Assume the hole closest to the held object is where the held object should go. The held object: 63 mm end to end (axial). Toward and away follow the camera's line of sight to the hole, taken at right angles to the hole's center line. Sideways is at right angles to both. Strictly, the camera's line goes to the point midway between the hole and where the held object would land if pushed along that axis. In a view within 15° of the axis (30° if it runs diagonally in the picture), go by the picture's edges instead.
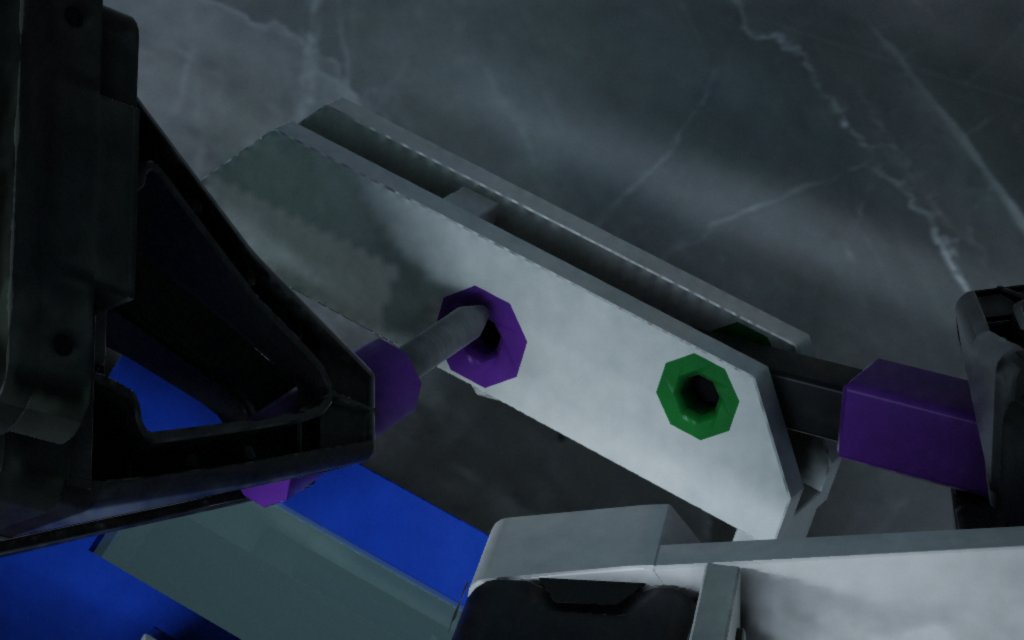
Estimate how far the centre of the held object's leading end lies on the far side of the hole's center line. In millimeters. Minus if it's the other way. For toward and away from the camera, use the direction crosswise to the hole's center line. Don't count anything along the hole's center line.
-4
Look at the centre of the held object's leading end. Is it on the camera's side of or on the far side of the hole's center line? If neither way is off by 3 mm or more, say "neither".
Camera's side
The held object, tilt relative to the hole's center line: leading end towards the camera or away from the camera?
Towards
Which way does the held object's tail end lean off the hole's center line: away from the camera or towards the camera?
Away
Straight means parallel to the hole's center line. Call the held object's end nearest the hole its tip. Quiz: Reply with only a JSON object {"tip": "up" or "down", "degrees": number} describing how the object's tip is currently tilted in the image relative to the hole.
{"tip": "up", "degrees": 2}
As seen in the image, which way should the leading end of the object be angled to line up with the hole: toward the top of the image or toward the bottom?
bottom
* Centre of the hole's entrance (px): [480, 337]
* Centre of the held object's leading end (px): [484, 311]
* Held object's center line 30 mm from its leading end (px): [380, 381]
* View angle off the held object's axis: 42 degrees
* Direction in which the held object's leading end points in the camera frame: [0.55, -0.38, 0.75]
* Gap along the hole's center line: 1 mm
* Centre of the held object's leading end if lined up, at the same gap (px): [476, 339]
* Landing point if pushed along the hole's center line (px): [487, 309]
